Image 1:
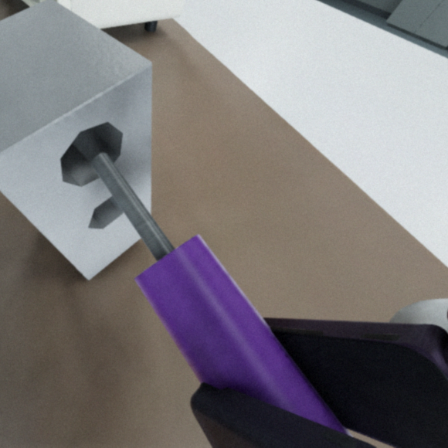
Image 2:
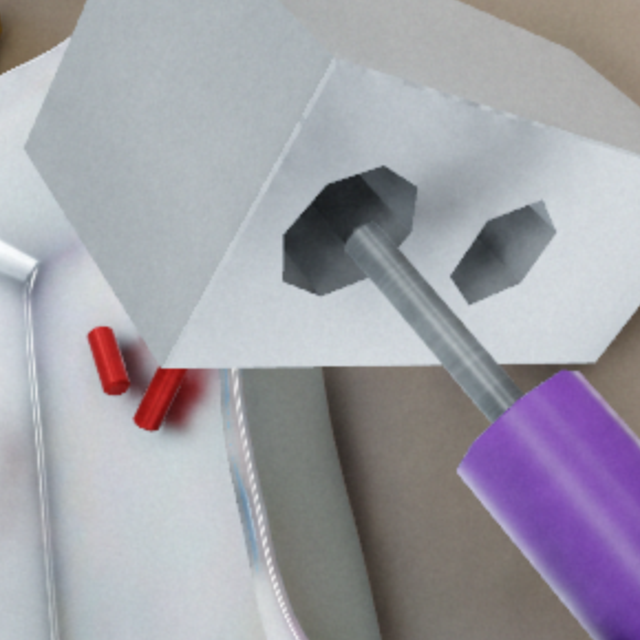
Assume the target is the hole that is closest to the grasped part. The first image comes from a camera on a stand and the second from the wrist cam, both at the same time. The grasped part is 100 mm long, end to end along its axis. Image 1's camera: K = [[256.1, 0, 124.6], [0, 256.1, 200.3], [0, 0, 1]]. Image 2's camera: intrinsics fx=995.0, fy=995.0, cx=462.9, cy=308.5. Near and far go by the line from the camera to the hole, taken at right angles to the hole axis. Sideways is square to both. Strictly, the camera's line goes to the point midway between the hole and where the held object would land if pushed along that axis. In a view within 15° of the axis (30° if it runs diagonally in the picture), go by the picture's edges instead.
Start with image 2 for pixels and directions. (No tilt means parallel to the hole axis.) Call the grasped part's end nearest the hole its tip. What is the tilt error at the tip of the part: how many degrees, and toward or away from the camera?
12° toward the camera
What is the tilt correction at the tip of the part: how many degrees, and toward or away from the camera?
12° away from the camera
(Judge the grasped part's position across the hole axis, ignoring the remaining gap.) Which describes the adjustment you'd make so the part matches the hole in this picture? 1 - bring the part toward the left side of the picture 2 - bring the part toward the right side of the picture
1
